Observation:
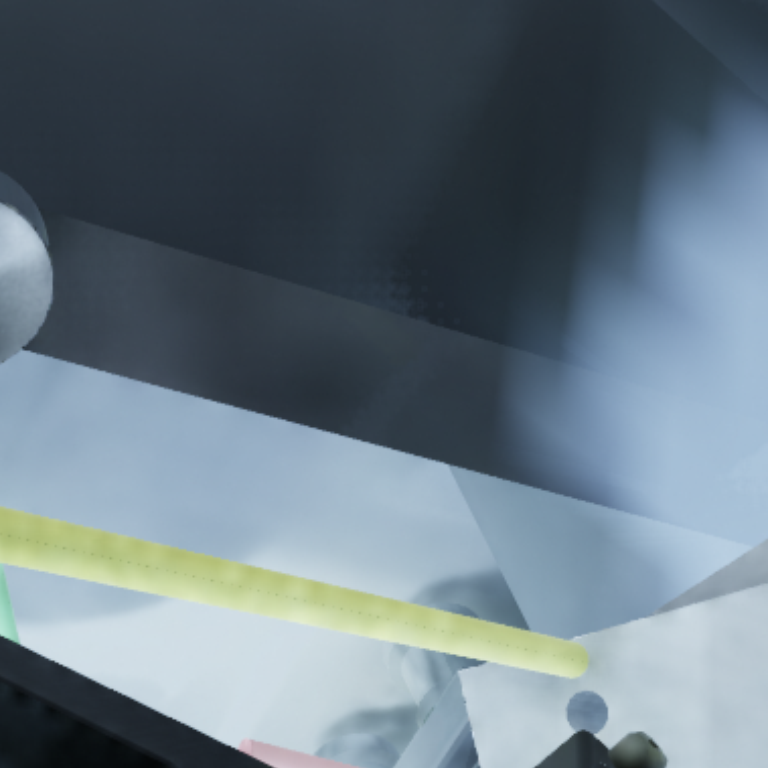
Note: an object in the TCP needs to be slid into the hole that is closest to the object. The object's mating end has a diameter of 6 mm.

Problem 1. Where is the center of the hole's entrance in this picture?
(587, 713)
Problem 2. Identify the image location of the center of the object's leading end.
(571, 659)
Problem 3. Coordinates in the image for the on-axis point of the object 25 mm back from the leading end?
(498, 643)
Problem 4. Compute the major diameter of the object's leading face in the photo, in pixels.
37
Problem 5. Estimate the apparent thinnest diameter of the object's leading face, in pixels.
34
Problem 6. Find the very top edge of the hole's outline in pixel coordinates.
(589, 690)
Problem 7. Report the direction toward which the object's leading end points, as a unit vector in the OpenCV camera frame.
[0.67, 0.21, 0.71]
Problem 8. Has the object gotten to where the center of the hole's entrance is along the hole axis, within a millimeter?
no
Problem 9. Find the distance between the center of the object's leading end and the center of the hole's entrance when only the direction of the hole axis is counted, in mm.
4.4
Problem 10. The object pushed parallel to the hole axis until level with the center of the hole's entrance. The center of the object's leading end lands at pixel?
(583, 661)
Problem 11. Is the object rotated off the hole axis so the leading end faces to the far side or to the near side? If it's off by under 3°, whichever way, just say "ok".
ok
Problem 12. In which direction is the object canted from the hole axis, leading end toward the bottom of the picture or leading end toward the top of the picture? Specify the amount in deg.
1° down
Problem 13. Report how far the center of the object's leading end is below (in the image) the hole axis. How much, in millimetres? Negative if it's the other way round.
-8.1
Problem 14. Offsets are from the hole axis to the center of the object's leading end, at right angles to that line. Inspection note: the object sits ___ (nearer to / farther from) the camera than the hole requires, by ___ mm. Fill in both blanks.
Farther from, 1.6 mm
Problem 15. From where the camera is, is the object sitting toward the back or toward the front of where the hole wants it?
back
